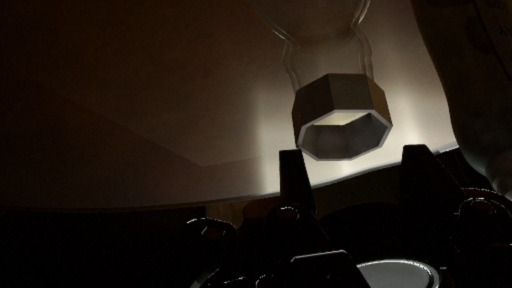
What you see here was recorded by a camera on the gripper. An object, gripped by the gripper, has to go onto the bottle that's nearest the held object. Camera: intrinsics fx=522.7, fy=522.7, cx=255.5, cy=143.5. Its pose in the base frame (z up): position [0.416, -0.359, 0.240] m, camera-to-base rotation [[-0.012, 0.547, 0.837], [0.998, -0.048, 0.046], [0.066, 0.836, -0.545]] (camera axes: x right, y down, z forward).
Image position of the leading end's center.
[363, 235]
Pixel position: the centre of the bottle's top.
[343, 137]
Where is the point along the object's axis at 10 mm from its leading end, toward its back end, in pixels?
[370, 266]
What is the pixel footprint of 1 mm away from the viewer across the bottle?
1.7
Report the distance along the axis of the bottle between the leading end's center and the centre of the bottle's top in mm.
29.8 mm
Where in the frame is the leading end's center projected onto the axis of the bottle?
[360, 225]
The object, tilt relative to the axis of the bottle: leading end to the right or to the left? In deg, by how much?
Left, 2 degrees
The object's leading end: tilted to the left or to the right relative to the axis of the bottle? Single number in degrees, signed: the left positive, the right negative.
2
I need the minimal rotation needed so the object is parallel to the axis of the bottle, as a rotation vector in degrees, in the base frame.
[0, 8, 0]
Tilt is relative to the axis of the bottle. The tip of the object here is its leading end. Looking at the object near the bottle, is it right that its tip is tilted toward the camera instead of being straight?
No
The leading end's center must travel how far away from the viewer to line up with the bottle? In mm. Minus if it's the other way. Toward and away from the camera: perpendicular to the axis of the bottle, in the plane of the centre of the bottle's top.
-7.3
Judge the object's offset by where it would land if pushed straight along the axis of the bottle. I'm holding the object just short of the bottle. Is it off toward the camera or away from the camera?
It's off away from the camera.
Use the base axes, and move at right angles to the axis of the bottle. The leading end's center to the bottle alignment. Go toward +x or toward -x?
-x
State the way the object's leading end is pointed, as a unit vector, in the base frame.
[0.15, 0.01, -0.99]
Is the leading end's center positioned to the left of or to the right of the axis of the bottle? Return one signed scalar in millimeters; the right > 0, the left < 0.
0.2
